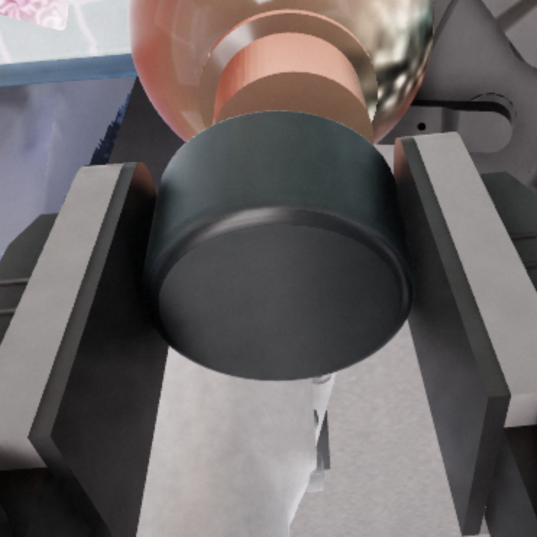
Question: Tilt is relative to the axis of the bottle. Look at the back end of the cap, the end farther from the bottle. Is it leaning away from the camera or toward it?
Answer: Away
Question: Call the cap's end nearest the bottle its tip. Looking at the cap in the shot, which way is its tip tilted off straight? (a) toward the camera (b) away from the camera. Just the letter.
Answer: a
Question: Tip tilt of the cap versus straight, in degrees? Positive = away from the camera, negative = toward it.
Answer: -3°
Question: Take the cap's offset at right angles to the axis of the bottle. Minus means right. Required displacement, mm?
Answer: -3 mm
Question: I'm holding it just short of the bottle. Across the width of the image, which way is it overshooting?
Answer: To the left.
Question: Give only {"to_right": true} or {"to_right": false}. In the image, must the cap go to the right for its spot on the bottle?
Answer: {"to_right": true}
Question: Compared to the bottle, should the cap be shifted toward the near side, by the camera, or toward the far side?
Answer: Toward the far side, 2 mm.
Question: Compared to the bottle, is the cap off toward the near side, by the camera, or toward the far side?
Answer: Toward the near side, 2 mm.
